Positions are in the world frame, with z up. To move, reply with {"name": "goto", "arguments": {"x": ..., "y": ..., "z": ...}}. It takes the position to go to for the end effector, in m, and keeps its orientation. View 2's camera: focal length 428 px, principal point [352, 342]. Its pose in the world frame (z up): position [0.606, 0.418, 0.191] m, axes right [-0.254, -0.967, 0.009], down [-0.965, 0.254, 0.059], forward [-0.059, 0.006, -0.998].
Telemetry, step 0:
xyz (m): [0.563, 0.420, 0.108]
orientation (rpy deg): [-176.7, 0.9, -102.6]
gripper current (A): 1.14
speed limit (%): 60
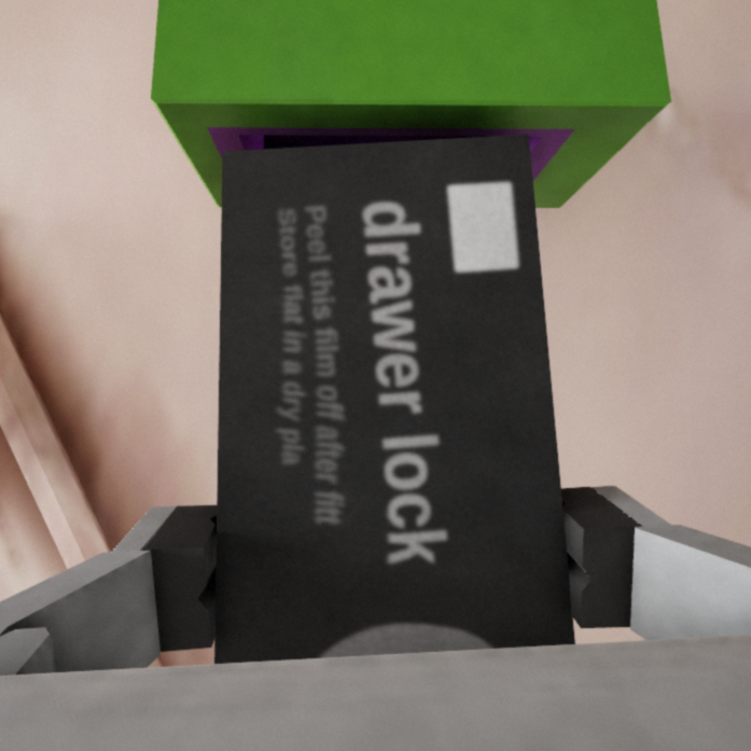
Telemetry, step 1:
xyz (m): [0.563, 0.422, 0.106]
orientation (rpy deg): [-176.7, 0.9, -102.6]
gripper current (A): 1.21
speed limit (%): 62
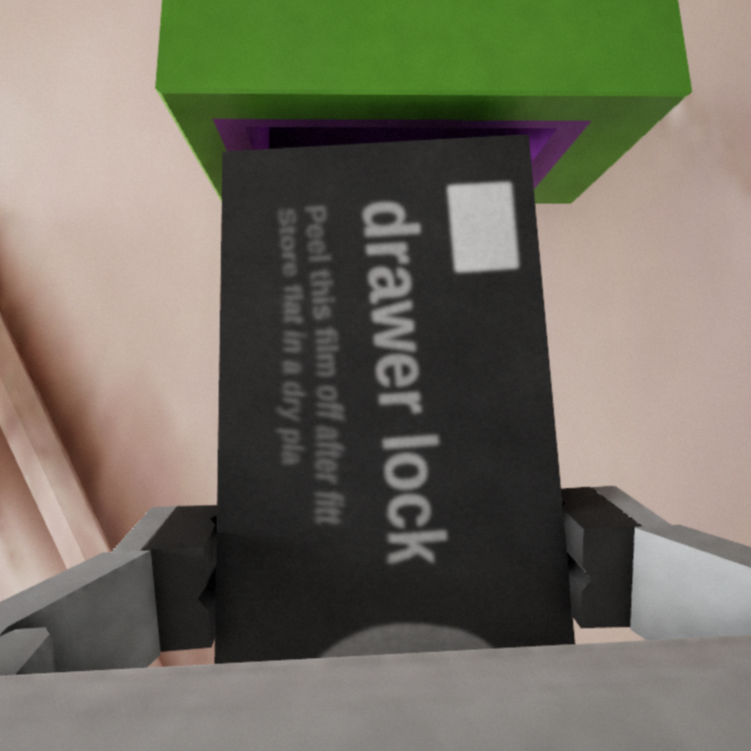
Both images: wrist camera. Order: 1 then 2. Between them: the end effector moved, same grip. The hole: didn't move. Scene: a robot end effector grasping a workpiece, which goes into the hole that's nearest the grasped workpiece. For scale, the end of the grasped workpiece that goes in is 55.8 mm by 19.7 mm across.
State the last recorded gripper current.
1.21 A

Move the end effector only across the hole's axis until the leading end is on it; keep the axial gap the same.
{"name": "goto", "arguments": {"x": 0.560, "y": 0.417, "z": 0.097}}
